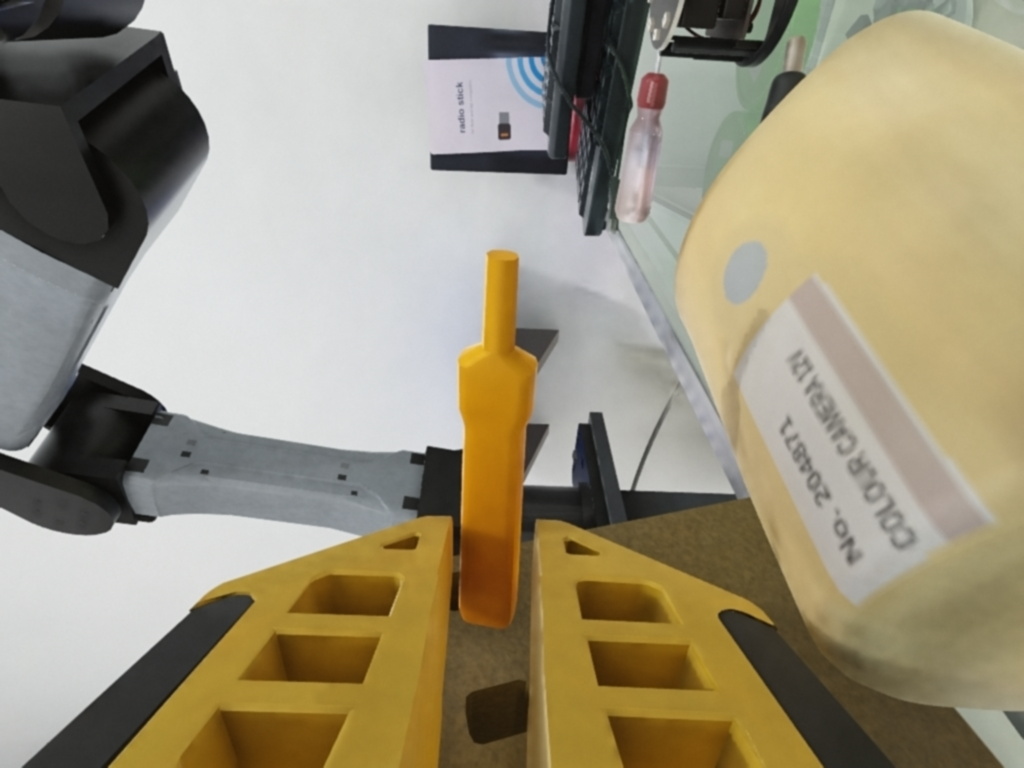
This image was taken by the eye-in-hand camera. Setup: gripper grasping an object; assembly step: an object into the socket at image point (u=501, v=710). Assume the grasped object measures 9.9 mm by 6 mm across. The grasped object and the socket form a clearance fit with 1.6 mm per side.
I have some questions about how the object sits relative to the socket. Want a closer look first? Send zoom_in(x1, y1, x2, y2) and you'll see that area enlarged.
zoom_in(290, 378, 680, 768)
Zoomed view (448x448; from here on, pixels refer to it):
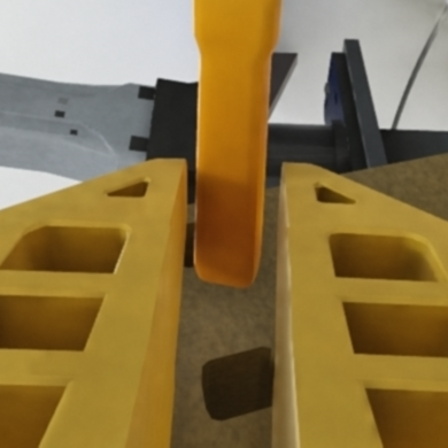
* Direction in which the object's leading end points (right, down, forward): [-0.05, 0.80, 0.60]
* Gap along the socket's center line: 16.5 mm
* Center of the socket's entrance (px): (242, 382)
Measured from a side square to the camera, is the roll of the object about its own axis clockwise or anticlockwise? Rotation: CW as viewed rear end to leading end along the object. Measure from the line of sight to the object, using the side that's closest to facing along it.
Clockwise
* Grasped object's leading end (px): (227, 270)
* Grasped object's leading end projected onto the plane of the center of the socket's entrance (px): (225, 323)
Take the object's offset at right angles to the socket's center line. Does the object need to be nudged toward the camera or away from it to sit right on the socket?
Toward it
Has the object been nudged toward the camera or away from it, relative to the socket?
Away from it
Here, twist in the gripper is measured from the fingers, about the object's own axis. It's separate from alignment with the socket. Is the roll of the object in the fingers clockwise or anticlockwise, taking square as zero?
Clockwise
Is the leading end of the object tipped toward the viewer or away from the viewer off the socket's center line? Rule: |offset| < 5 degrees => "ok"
ok
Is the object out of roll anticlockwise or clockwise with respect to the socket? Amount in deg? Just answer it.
25 degrees clockwise
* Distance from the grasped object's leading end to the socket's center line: 10.0 mm
